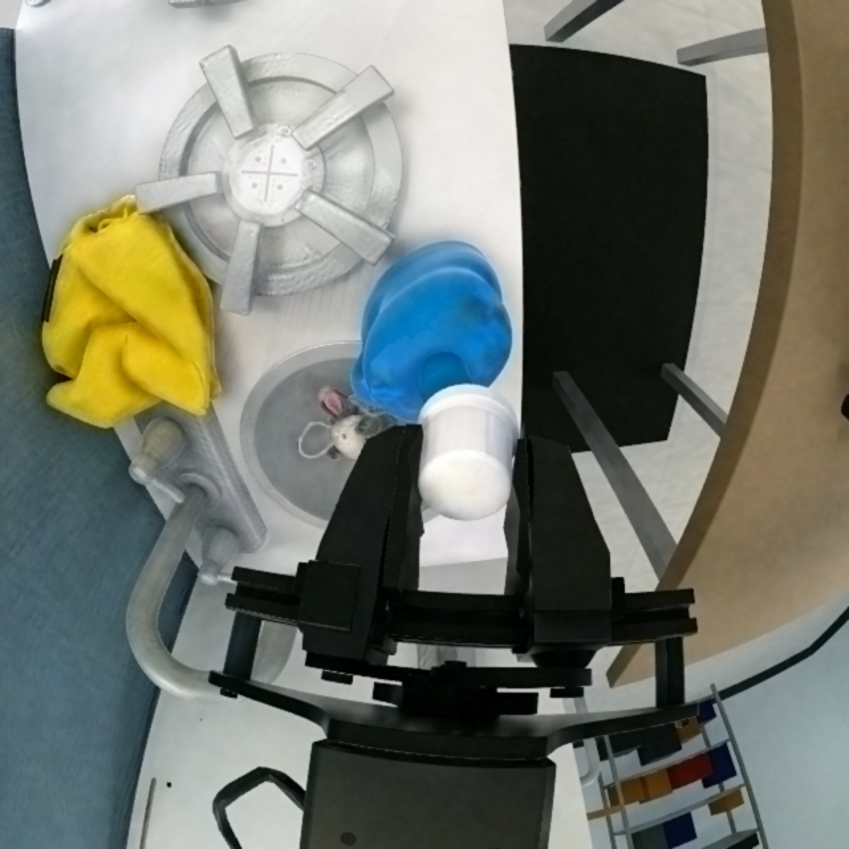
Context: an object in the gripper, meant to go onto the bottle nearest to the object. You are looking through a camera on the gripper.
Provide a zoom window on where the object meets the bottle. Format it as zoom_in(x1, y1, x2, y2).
zoom_in(370, 340, 550, 520)
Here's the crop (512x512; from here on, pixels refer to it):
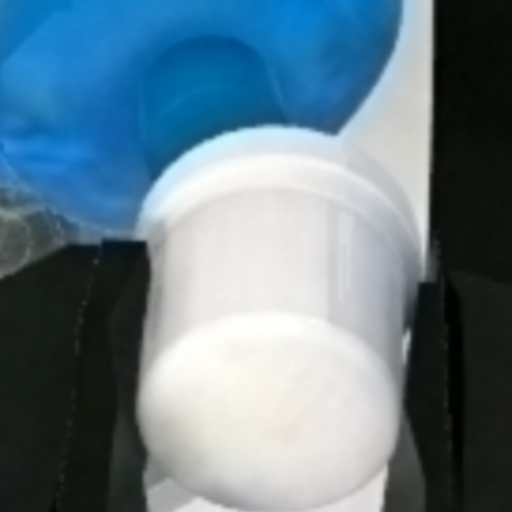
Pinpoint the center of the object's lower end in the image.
(277, 249)
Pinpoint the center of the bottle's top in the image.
(219, 152)
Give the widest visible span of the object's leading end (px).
284
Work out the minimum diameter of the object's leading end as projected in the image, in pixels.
235
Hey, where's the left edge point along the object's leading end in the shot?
(139, 265)
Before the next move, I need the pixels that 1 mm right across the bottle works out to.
9.7
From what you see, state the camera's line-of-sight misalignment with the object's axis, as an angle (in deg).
34.0
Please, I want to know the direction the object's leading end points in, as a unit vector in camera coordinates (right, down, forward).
[0.11, -0.55, 0.83]
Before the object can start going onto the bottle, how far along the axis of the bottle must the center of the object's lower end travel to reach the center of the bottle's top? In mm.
19.1 mm
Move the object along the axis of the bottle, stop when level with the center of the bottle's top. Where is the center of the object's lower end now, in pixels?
(253, 145)
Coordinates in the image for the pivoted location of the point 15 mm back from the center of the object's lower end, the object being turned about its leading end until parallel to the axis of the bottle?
(301, 355)
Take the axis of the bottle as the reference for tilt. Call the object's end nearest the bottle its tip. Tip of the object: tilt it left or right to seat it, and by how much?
Left by 8.5°
